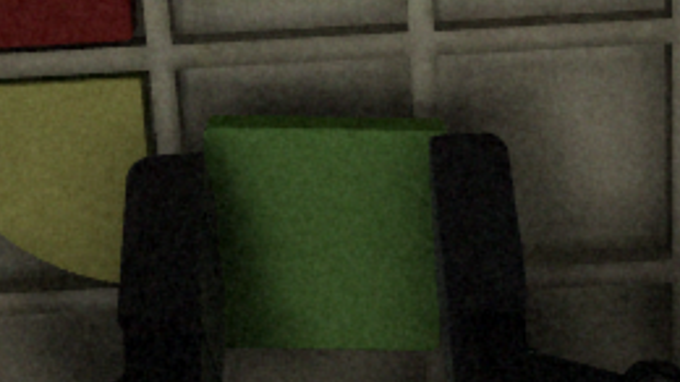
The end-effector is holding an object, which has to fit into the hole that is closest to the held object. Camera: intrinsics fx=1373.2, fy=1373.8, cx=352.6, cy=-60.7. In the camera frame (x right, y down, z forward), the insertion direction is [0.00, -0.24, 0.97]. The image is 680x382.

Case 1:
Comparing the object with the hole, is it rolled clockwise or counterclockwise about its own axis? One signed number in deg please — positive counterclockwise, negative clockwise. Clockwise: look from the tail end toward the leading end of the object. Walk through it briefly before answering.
Across its leading end, its midline runs from [206, 224] to [441, 228]
Matched to the hole, that would run from [207, 233] to [441, 220]
So it's rolled about 5° clockwise
=> -5
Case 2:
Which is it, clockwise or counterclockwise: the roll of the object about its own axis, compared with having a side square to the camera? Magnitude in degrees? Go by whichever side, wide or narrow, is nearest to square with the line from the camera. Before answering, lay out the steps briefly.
Across its leading end, its midline runs from [206, 224] to [441, 228]
Square to the camera, that would run from [206, 224] to [441, 228]
So it's rolled about 0°
=> 0 deg
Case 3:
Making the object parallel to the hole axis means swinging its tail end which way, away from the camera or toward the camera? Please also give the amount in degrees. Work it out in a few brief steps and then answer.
Leading end at [324, 226]
10 mm back along its center line: [323, 270]
If it were straight, that would be at [322, 270]
The difference has a component of 0.0 px away from the camera
At about 8.89 px/mm, that's 0.0 / 8.89 = 0.0 mm
Its tail end leans asin(0.0 / 10) = 0° that way
=> 0 deg
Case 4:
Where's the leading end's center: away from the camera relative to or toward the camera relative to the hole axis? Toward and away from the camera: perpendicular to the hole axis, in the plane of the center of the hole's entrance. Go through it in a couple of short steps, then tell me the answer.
Leading end at [324, 226], hole at [300, 172]
Gap along the axis ≈ 7.4 mm
Pushed straight in, it lands at [325, 198]
Its miss has a component of 23.6 px away from the camera
Scale that way ≈ 8.09 px/mm
Offset = 23.6 / 8.09 = 2.9 mm
=> Away
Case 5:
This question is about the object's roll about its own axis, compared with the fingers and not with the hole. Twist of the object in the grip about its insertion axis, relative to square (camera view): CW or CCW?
CW
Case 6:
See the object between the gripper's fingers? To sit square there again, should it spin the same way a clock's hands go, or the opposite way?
It should spin the opposite way to a clock's hands, by 6°.
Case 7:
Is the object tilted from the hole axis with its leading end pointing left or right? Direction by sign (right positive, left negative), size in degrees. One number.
-1
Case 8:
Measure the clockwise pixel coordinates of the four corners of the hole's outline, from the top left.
[173, 68], [411, 55], [422, 273], [193, 285]
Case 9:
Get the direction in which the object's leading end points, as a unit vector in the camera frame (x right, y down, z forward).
[-0.01, -0.24, 0.97]
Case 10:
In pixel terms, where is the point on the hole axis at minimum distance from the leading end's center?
[297, 200]
